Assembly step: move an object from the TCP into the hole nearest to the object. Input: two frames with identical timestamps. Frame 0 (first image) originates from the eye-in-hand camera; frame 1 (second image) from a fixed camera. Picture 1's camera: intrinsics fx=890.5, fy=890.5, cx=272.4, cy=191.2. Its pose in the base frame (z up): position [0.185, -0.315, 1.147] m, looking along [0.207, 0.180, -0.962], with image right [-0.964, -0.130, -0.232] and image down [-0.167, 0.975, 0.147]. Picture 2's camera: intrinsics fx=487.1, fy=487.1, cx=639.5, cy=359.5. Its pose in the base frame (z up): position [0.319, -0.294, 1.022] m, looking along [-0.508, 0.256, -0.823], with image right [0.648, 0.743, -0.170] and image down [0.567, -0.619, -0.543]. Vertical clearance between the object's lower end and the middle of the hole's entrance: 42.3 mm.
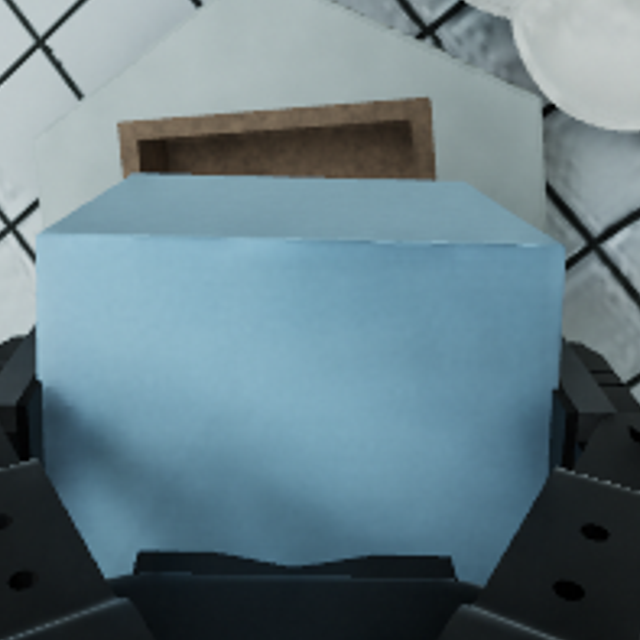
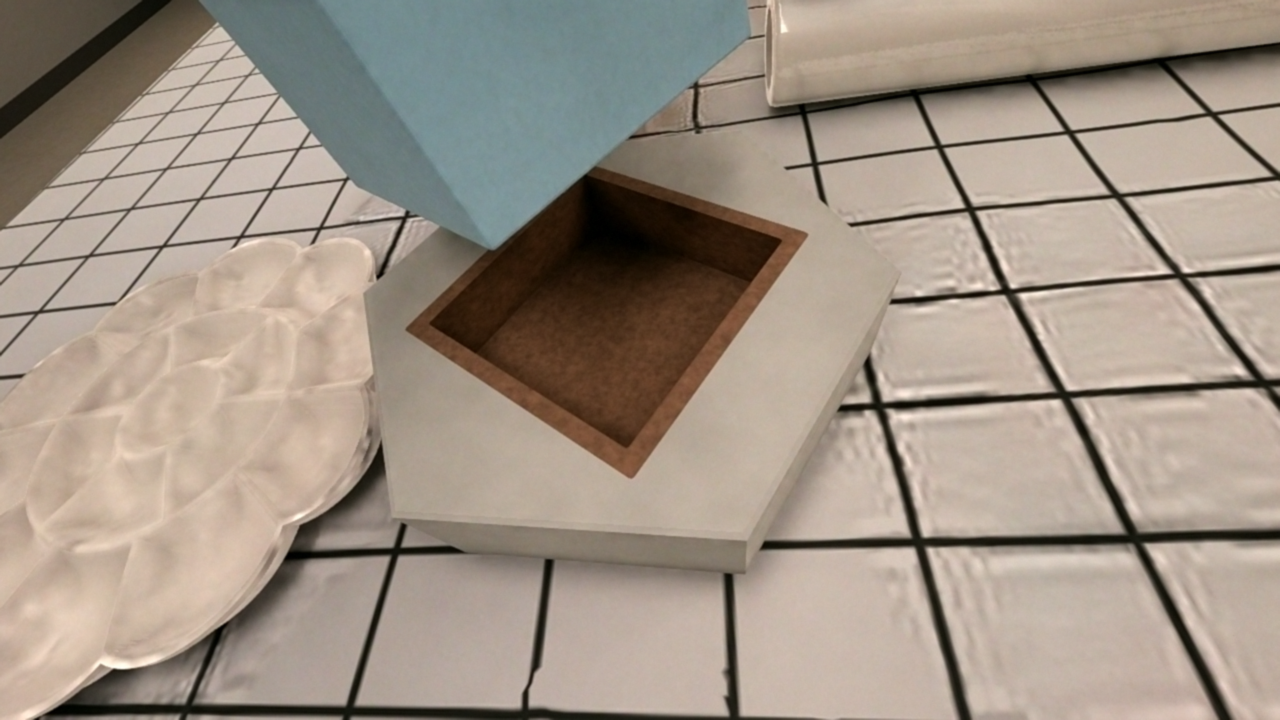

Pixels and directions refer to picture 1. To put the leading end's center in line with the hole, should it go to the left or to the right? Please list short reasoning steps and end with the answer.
Leading end at (295,338), hole at (280,267)
Gap along the axis ≈ 42.3 mm
Pushed straight in, it lands at (328,289)
Its miss has a component of 47.8 px to the right
Scale that way ≈ 3.71 px/mm
Offset = 47.8 / 3.71 = 12.9 mm
Answer: left
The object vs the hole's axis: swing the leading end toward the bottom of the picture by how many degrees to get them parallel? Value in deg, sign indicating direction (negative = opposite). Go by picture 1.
-1
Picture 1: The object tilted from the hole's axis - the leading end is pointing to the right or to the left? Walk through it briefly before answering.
Leading end at (295,338)
50 mm back along its center line: (295,430)
If it were straight, that would be at (231,431)
The difference has a component of 62.1 px to the right
At about 5.98 px/mm, that's 62.1 / 5.98 = 10.4 mm
Its tail end leans asin(10.4 / 50) = 12° that way, so its leading end points to the left
Answer: left
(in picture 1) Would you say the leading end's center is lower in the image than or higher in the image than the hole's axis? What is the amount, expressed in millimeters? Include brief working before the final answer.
Leading end at (295,338), hole at (280,267)
Gap along the axis ≈ 42.3 mm
Pushed straight in, it lands at (328,289)
Its miss has a component of 18.9 px toward the bottom of the picture
Scale that way ≈ 3.68 px/mm
Offset = 18.9 / 3.68 = 5.1 mm
Answer: lower, 5.1 mm
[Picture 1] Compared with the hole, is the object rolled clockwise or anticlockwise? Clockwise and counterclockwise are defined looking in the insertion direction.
clockwise
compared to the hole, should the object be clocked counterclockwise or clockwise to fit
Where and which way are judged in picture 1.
counterclockwise
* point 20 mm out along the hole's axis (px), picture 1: (262,286)
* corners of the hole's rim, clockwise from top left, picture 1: (135,139), (411,119), (431,400), (164,400)
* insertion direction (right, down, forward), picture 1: [0.23, -0.15, 0.96]
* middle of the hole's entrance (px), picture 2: (601,282)
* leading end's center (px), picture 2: (534,121)
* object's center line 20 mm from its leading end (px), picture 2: (485,24)
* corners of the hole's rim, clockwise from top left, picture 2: (427,323), (584,173), (783,239), (628,449)
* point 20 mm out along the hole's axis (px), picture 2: (583,228)
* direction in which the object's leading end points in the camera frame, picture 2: [0.33, 0.62, 0.71]
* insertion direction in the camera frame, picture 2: [0.17, 0.54, 0.82]
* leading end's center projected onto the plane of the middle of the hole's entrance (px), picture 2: (583,254)
